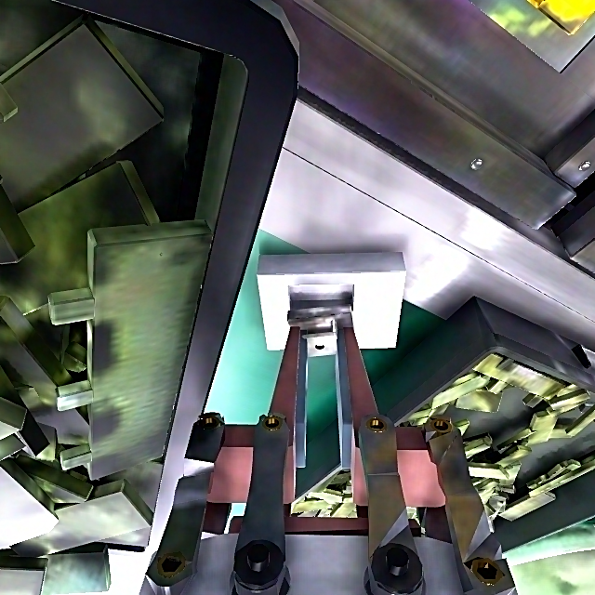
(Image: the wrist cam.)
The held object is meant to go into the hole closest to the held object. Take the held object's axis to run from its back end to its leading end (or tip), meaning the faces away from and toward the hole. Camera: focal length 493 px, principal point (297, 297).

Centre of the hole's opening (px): (321, 298)
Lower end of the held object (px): (321, 319)
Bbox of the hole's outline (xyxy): [287, 283, 354, 313]
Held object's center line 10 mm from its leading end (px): (321, 337)
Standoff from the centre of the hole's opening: 10 mm
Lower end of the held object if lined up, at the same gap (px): (321, 316)
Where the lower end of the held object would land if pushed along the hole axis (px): (321, 302)
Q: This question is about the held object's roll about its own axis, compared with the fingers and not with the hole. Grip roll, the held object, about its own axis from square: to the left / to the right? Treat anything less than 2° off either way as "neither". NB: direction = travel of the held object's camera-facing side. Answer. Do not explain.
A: Left
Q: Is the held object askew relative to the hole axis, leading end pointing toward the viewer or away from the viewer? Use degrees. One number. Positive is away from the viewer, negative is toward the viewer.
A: -1
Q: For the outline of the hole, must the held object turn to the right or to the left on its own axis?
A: Right
